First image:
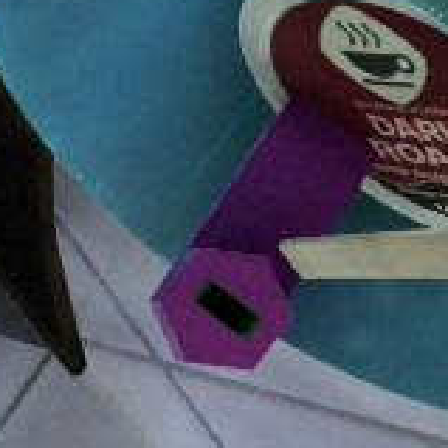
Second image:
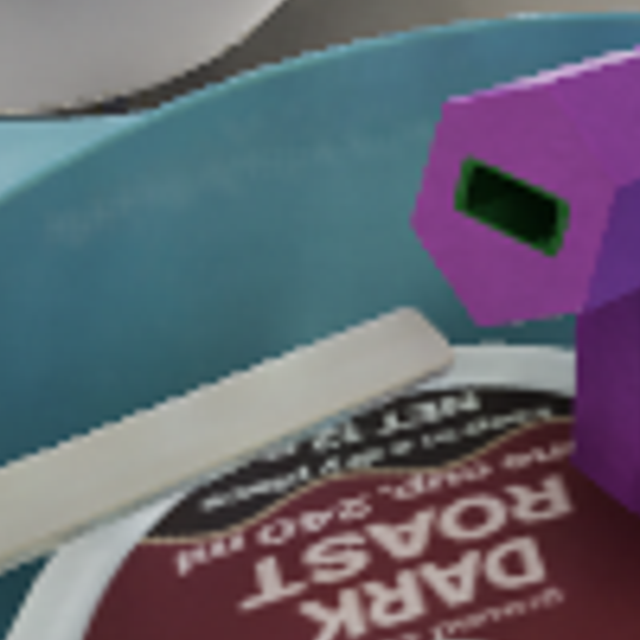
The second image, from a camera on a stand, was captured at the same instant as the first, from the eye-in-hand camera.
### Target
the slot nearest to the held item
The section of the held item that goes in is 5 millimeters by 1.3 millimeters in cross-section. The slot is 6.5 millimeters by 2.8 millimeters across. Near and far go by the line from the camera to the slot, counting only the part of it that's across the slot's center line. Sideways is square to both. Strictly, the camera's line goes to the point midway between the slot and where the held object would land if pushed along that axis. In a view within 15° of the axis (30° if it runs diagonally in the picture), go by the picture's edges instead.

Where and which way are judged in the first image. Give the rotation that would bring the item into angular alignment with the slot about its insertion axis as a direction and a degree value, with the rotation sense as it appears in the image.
anticlockwise 16 deg
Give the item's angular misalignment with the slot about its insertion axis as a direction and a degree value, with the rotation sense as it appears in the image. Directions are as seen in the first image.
clockwise 16 deg
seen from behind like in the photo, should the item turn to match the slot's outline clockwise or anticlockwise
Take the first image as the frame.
anticlockwise
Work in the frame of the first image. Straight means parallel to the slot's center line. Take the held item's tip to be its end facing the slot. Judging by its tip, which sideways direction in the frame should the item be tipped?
Right
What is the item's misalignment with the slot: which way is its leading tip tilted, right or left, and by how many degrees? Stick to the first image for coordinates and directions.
Left, 5 degrees
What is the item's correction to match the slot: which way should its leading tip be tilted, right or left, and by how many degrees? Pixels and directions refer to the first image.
Right, 5 degrees
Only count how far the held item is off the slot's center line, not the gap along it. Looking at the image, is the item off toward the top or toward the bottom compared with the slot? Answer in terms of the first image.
It's off toward the top of the image.
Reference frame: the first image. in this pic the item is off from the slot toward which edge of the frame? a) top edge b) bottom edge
a
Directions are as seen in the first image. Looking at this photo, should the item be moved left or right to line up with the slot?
It should be moved left.
